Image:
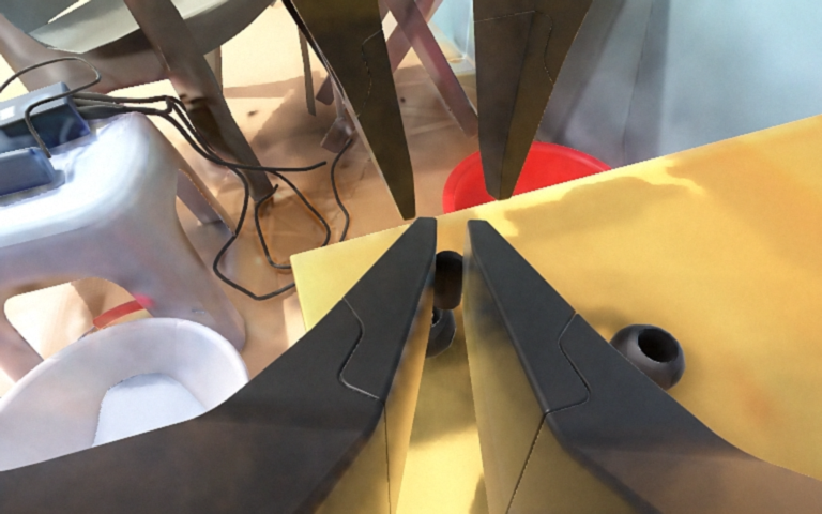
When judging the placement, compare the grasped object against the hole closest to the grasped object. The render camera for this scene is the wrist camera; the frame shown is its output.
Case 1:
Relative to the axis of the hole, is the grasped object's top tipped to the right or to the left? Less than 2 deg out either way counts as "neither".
neither
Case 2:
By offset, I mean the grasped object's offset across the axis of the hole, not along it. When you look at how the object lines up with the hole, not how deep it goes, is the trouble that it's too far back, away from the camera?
No
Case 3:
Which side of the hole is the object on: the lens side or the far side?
the lens side
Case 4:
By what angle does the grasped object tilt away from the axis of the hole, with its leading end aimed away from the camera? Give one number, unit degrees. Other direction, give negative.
-10.6
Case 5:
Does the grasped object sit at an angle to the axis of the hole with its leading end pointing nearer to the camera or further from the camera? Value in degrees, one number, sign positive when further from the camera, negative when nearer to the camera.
-10.6
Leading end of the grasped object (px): (445, 299)
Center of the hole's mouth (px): (423, 311)
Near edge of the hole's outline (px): (422, 327)
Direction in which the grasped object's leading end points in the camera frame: [-0.01, 0.76, 0.65]
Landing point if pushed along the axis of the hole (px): (443, 319)
